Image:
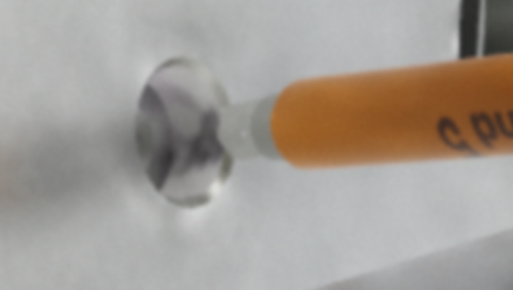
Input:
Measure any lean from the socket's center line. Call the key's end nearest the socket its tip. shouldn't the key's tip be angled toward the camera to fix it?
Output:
yes
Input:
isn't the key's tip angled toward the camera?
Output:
no
